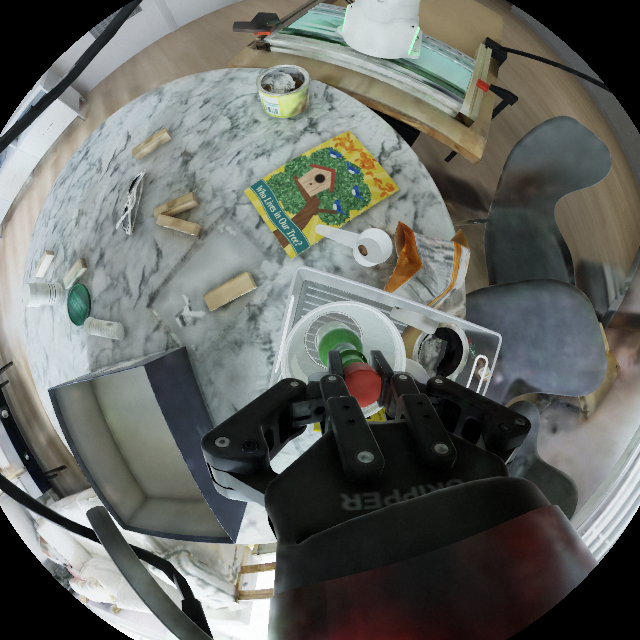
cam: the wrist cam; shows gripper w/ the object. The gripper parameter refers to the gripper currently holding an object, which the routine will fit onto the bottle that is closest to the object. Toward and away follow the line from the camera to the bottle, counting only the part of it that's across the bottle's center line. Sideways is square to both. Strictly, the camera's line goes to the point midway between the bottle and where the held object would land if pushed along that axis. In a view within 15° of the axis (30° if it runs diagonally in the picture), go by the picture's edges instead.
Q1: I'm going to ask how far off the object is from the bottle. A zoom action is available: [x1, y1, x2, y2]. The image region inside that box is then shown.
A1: [320, 320, 420, 420]
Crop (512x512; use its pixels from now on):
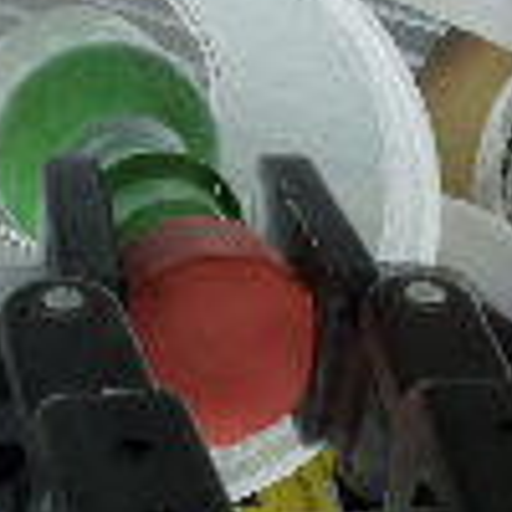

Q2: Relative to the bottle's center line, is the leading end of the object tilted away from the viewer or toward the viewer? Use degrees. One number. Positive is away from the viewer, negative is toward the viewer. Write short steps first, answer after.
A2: Leading end at (193, 309)
10 mm back along its center line: (209, 340)
If it were straight, that would be at (208, 336)
The difference has a component of 3.9 px away from the viewer
At about 8.28 px/mm, that's 3.9 / 8.28 = 0.5 mm
Its back end leans asin(0.5 / 10) = 3° that way, so its leading end points toward the viewer
Answer: -3

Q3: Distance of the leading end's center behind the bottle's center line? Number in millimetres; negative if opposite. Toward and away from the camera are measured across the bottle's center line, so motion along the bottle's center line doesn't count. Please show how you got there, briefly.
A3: Leading end at (193, 309), bottle at (172, 268)
Gap along the axis ≈ 32.0 mm
Pushed straight on, it lands at (156, 238)
Its miss has a component of 33.7 px toward the viewer
Scale that way ≈ 6.67 px/mm
Offset = 33.7 / 6.67 = 5.1 mm
Answer: -5.1
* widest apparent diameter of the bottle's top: 143 px
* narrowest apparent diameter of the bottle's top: 134 px
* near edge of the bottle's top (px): (139, 207)
